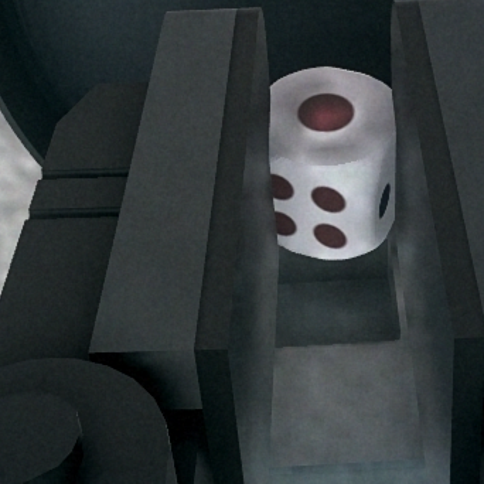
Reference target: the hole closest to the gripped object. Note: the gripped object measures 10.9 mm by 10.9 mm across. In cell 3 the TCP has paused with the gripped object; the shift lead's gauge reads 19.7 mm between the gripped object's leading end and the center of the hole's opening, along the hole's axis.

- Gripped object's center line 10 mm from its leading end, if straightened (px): (326, 123)
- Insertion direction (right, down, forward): [0.05, 0.68, 0.73]
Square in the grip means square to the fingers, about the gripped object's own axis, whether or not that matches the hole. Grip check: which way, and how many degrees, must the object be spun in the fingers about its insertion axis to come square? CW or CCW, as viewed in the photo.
CCW 21°
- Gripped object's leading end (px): (330, 210)
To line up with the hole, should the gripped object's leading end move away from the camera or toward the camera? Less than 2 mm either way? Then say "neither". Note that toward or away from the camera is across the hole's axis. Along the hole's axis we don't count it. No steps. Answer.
Away
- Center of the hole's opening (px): (330, 291)
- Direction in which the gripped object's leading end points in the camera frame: [0.05, 0.69, 0.72]
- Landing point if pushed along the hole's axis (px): (335, 348)
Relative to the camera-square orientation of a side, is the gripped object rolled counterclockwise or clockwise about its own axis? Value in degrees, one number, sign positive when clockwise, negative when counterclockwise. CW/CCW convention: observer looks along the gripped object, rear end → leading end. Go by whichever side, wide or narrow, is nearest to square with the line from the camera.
22
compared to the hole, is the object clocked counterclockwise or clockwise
clockwise
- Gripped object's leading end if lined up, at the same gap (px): (324, 150)
